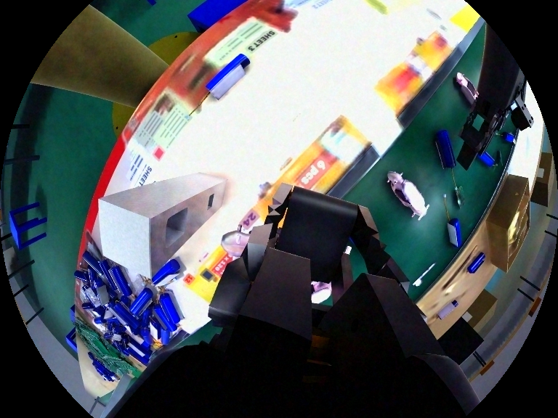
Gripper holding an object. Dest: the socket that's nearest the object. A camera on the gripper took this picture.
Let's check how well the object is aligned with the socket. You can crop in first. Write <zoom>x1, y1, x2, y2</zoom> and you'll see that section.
<zoom>120, 170, 260, 310</zoom>
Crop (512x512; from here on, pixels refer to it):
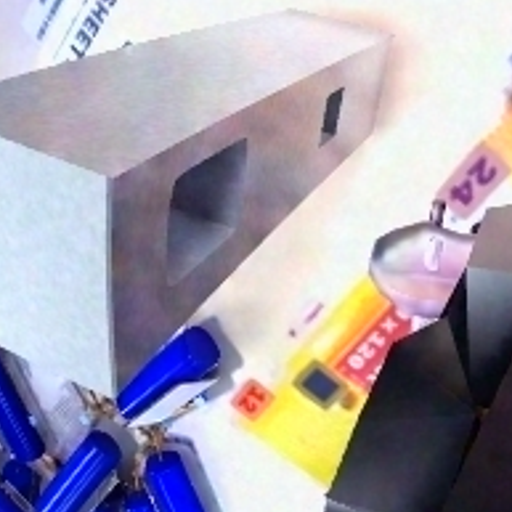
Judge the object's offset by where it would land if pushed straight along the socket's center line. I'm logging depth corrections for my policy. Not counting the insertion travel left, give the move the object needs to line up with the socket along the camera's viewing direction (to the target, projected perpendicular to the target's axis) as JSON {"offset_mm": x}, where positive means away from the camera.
{"offset_mm": -6.3}
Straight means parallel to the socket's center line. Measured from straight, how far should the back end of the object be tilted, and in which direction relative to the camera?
6.5°, toward the camera
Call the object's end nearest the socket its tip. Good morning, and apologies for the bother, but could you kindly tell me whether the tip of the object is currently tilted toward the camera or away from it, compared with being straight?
Toward
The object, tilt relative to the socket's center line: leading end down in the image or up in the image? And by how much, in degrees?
Down, 3.6°
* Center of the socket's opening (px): [209, 207]
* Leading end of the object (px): [371, 256]
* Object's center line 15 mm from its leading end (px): [450, 272]
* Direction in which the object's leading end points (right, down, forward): [-0.95, -0.21, -0.21]
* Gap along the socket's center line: 30.9 mm
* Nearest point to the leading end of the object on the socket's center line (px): [365, 255]
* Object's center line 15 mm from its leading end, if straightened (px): [449, 277]
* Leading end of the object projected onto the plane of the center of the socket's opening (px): [221, 211]
